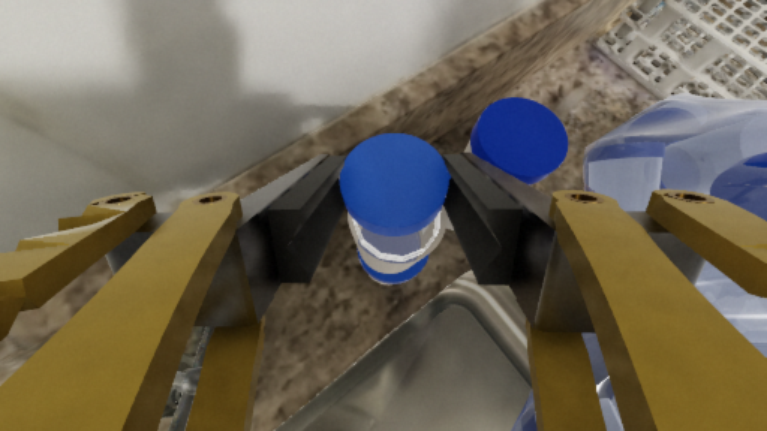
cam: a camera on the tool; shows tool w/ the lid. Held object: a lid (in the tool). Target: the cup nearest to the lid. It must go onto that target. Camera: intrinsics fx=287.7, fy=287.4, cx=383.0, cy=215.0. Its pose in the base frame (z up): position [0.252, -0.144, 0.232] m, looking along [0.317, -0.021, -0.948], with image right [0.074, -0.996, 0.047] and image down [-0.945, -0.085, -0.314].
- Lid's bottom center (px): (393, 188)
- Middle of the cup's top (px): (397, 215)
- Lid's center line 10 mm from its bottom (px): (393, 176)
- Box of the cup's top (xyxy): [352, 175, 440, 259]
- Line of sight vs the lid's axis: 29°
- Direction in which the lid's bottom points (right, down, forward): [0.03, 0.40, 0.92]
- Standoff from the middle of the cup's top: 0.3 cm
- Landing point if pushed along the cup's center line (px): (393, 191)

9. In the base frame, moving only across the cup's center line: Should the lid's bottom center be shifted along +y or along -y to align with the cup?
-y

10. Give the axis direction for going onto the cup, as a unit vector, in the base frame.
[0.00, 0.00, -1.00]

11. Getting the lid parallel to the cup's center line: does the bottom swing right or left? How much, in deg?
Left, 5°

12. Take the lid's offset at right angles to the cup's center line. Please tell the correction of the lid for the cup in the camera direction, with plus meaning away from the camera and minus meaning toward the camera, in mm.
-11 mm

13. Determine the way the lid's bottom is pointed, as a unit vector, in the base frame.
[-0.08, -0.08, -0.99]

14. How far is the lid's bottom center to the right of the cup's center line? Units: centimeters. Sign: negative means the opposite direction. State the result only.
-0.4
